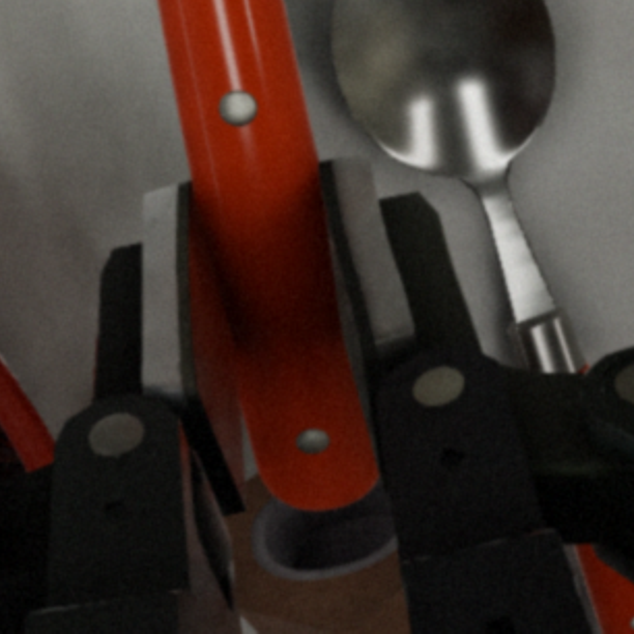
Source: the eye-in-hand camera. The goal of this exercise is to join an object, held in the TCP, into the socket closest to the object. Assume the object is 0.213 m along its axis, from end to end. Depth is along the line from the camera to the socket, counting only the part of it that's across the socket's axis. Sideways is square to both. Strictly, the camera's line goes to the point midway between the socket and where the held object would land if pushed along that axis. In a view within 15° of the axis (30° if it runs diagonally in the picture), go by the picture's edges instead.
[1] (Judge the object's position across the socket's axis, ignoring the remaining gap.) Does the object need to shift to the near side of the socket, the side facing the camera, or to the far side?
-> far
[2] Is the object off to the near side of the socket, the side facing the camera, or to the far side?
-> near
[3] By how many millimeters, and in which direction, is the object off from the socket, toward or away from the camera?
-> 6.6 mm toward the camera
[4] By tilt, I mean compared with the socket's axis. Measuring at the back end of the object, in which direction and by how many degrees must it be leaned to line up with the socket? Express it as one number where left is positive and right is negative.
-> +15°
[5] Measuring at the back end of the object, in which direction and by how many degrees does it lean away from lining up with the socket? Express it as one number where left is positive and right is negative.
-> -15°
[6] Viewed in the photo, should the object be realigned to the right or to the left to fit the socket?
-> Left
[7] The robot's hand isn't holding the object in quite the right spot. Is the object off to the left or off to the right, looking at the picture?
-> It's off to the right.
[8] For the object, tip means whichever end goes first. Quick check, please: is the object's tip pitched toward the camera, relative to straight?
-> Yes
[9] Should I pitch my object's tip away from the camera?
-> Yes.
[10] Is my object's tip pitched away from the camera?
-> No.
